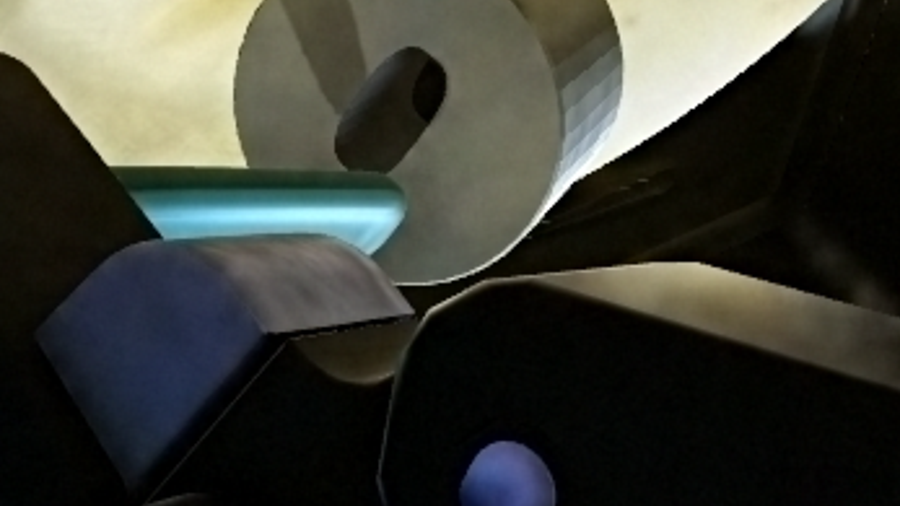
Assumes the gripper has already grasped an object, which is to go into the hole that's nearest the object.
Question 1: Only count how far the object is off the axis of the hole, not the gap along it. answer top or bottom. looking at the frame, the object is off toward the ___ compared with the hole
bottom

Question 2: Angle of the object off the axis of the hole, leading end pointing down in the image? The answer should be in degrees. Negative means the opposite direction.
15

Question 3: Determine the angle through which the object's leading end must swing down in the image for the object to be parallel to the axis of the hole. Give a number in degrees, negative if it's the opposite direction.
-15

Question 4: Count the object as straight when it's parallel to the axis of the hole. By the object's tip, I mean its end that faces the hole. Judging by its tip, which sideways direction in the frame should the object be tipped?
Left

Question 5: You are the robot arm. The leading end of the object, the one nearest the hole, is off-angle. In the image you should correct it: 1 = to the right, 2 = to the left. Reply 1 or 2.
2

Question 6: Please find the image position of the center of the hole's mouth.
(389, 114)

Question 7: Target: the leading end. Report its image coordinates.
(385, 221)

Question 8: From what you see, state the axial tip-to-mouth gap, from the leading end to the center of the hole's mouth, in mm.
2.3 mm

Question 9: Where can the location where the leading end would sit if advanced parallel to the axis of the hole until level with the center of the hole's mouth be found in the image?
(391, 216)

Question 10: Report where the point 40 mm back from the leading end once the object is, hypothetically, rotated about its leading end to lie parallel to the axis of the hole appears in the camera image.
(242, 335)

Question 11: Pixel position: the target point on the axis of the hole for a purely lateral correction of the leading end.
(382, 118)
